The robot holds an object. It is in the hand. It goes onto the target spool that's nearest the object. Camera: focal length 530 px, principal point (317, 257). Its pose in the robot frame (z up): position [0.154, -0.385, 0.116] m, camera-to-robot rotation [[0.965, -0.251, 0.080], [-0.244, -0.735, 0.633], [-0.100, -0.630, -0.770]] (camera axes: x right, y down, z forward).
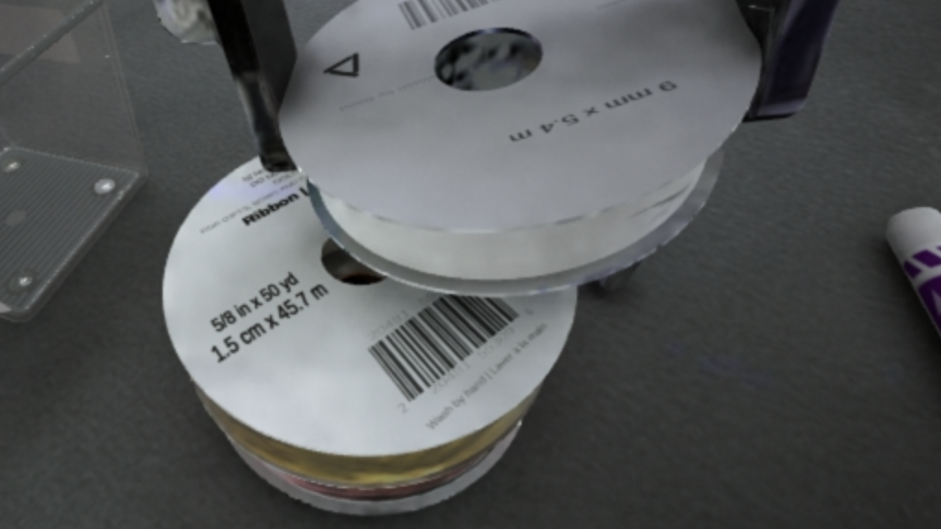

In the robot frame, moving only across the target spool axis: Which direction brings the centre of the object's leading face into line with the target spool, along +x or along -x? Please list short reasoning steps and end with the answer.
Move right ≈ -27.2 mm, along [0.91, -0.41, 0.00]
Move farther from the camera ≈ -13.5 mm, along [0.41, 0.91, 0.00]
x: -27.2 × 0.91 + -13.5 × 0.41 = -30.3 mm
Answer: -x
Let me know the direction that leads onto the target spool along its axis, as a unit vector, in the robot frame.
[0.00, 0.00, -1.00]
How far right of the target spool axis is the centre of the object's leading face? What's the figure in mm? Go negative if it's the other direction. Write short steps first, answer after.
Lower end at (489, 135), target spool at (361, 250)
Gap along the axis ≈ 25.4 mm
Pushed straight on, it lands at (474, 216)
Its miss has a component of 110.8 px right
Scale that way ≈ 4.07 px/mm
Offset = 110.8 / 4.07 = 27.2 mm
Answer: 27.2
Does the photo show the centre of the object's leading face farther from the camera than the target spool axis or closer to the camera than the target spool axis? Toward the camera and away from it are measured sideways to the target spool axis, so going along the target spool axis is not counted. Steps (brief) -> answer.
Lower end at (489, 135), target spool at (361, 250)
Gap along the axis ≈ 25.4 mm
Pushed straight on, it lands at (474, 216)
Its miss has a component of 40.3 px farther from the camera
Scale that way ≈ 3.0 px/mm
Offset = 40.3 / 3.0 = 13.4 mm
Answer: farther
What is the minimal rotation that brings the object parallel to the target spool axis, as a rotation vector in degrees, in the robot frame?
[1, 10, 0]
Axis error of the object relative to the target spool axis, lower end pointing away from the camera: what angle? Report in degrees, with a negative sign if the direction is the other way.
3
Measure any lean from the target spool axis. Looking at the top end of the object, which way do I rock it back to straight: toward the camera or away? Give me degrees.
Away from the camera, 3°
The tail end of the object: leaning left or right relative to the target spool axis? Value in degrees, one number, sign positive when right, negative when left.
-10
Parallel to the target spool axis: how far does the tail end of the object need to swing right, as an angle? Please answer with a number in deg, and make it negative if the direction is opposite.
10
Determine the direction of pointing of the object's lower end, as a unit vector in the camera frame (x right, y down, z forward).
[0.27, 0.59, 0.76]
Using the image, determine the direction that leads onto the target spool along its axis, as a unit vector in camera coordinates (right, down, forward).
[0.10, 0.63, 0.77]
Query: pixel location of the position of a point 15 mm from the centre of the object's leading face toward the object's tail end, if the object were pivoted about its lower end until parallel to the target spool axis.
(501, 72)
